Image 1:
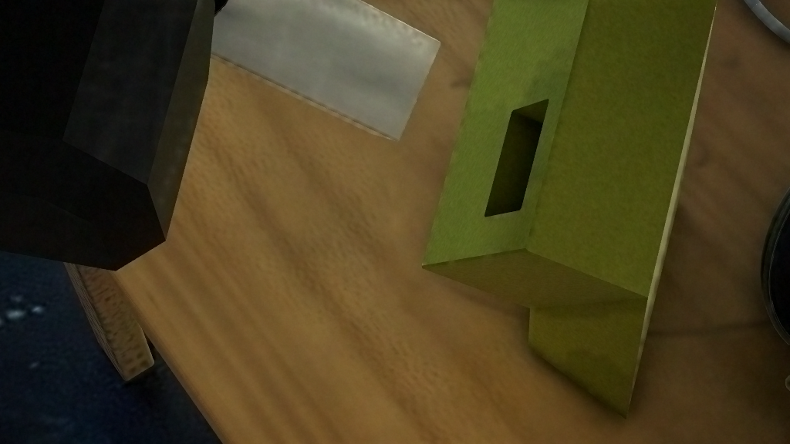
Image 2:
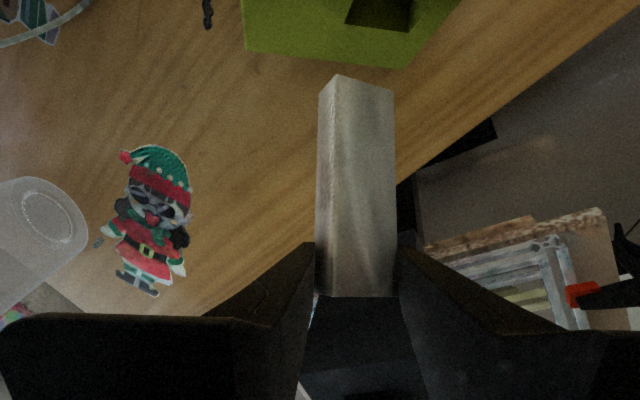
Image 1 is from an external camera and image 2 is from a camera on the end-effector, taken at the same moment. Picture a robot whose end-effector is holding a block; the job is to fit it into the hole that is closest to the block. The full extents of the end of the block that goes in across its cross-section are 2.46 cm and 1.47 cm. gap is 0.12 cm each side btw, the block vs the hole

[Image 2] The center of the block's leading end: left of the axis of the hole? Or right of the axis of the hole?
left

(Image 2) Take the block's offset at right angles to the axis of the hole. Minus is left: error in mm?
-11 mm

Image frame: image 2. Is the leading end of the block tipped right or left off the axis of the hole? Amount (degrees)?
1° left

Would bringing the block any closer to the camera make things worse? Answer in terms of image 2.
No

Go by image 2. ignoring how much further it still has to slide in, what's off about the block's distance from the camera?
it's too far

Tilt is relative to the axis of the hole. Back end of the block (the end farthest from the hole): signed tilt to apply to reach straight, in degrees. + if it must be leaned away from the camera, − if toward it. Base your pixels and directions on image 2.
6°

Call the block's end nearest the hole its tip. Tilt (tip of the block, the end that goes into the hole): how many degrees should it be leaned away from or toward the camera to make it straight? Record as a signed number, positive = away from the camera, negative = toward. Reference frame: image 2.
-6°

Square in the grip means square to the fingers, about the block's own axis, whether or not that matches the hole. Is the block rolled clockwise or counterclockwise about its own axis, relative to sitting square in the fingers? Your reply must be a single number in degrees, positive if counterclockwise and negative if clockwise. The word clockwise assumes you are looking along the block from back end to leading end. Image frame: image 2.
-25

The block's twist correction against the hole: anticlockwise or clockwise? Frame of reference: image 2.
The twist correction is anticlockwise.

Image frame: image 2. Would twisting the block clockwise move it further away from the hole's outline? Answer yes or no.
Yes

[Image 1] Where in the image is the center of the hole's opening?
(516, 158)

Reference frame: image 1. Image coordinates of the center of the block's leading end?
(407, 89)

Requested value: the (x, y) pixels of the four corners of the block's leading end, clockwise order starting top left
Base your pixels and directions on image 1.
(414, 38), (443, 41), (399, 142), (372, 135)

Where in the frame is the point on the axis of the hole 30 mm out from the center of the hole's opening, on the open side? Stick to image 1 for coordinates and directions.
(402, 111)

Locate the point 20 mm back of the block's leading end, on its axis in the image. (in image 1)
(334, 53)

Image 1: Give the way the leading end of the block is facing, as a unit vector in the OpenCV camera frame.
[0.81, 0.36, 0.46]

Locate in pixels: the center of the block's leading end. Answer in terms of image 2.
(355, 91)

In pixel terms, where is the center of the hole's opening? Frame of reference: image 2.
(385, 14)

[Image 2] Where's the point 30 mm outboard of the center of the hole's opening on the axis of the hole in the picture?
(384, 91)

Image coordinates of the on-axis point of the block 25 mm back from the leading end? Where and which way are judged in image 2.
(355, 153)

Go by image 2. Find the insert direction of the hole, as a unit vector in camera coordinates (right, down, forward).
[0.03, -0.99, 0.12]

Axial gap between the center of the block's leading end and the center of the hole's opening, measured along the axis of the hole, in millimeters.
27 mm

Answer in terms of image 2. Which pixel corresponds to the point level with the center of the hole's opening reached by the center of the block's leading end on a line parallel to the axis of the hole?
(356, 25)

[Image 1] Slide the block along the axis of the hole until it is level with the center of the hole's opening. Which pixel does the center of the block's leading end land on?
(506, 131)

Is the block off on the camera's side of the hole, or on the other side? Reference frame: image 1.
the other side

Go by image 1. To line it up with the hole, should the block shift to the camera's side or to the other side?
the camera's side
